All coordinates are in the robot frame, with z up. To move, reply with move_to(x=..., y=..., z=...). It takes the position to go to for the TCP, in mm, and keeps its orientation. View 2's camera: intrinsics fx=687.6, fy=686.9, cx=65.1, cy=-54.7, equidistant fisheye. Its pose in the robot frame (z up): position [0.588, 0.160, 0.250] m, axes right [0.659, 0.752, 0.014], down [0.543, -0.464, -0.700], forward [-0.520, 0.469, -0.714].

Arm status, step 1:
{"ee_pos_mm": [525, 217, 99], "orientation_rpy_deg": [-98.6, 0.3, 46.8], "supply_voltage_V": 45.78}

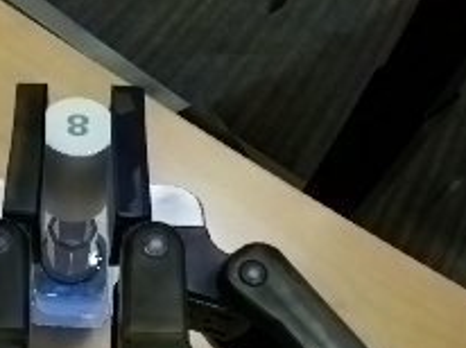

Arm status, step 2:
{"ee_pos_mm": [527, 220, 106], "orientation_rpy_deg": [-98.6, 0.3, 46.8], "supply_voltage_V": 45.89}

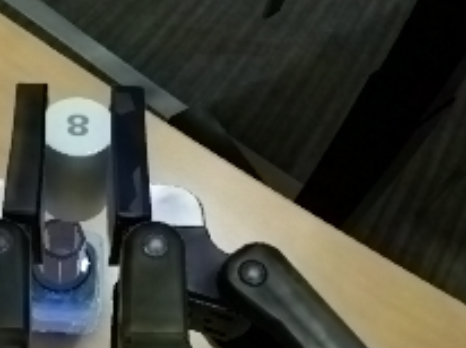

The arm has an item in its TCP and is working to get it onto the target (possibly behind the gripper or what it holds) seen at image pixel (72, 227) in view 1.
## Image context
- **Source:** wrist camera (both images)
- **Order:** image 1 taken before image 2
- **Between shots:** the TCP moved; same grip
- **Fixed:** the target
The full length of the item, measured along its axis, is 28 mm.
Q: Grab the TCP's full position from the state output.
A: [527, 220, 106]
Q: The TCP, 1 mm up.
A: move_to(x=527, y=220, z=107)
